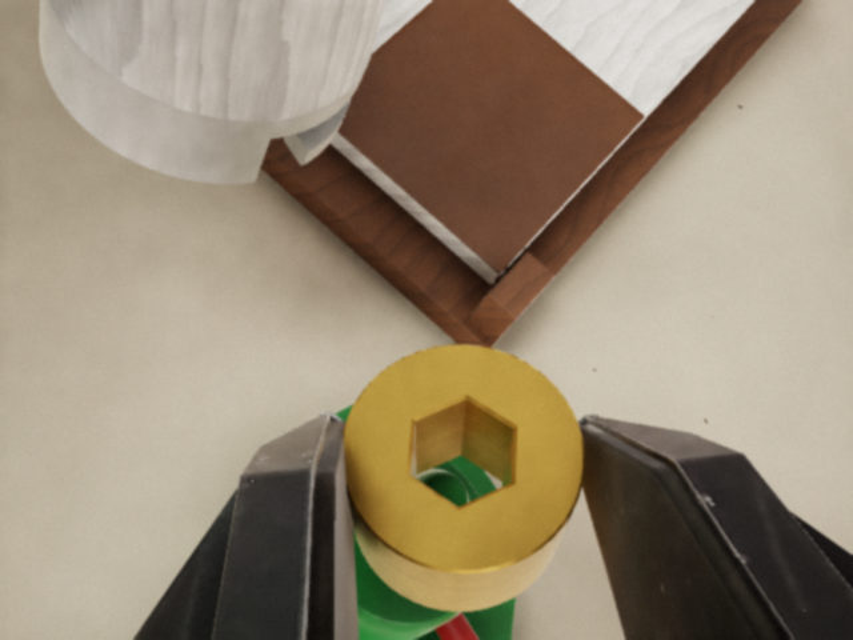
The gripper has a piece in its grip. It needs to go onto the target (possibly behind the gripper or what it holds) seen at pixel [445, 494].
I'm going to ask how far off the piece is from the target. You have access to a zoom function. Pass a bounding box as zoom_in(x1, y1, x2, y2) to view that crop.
zoom_in(280, 300, 620, 640)
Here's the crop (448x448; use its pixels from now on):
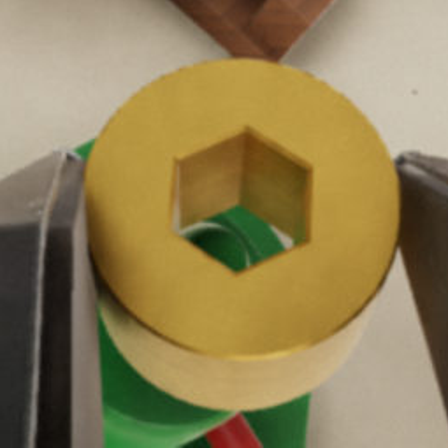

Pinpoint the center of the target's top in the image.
(218, 256)

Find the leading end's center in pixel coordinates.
(234, 268)

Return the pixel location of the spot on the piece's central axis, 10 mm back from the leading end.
(238, 229)

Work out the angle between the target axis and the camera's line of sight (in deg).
26

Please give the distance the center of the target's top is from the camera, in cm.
11.9 cm

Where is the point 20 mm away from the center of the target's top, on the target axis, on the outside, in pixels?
(298, 186)

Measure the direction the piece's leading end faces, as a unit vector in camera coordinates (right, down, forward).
[0.00, 0.51, 0.86]

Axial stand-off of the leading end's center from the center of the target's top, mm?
5.4 mm

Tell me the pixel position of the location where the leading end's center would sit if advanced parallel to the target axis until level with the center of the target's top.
(214, 284)

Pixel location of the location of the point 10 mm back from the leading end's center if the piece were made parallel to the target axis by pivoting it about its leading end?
(274, 234)

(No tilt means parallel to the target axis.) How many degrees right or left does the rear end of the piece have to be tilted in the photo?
18° right.

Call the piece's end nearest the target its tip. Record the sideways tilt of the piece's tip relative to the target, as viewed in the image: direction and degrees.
Right, 18°

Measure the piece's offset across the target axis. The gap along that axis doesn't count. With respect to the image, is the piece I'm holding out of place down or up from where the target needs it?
down

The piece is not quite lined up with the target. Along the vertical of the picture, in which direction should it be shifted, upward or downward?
Upward

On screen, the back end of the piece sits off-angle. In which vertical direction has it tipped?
Up

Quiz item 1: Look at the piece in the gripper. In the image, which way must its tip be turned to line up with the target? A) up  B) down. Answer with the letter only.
A
